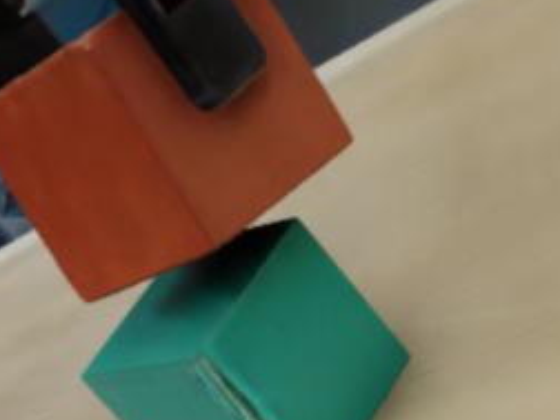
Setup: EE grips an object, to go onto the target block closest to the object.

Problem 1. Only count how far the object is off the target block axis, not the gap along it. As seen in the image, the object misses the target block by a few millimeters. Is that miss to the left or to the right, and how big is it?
To the right, 15.8 mm

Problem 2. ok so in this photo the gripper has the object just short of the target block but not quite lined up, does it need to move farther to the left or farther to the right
farther to the left

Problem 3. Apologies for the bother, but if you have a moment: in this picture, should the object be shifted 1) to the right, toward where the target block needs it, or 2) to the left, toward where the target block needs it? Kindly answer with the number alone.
2

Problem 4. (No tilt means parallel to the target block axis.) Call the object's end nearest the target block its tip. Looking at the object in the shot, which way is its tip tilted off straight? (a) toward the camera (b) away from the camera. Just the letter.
a

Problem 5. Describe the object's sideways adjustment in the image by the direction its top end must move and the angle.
Left, 9°

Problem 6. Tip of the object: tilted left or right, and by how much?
Left by 9°

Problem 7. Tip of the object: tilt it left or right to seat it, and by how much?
Right by 9°
